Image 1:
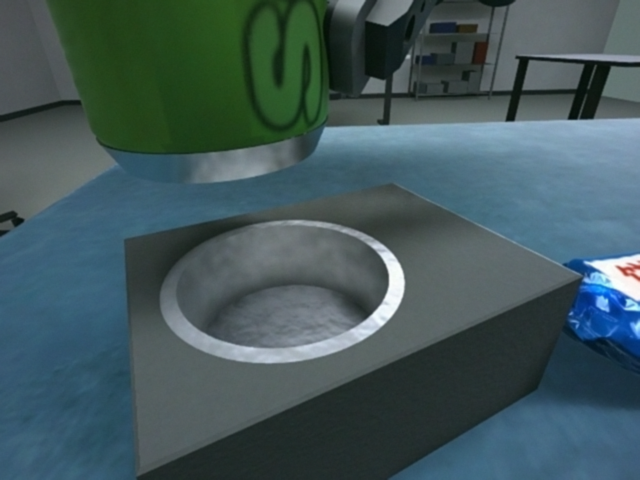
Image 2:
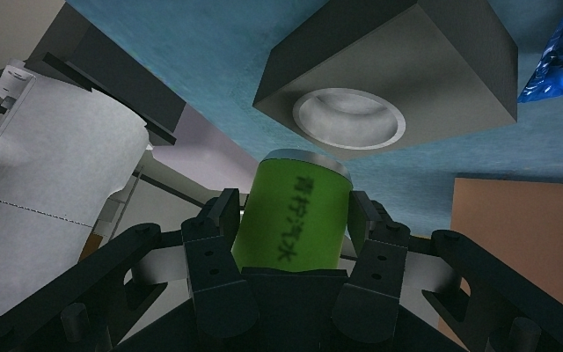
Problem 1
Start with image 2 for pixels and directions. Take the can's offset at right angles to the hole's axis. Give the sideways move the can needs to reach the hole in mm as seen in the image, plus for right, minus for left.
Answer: +15.9 mm

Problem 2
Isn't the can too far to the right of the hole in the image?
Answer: No

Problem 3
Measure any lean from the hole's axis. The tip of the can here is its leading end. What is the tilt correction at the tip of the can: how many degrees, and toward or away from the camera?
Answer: 2° away from the camera
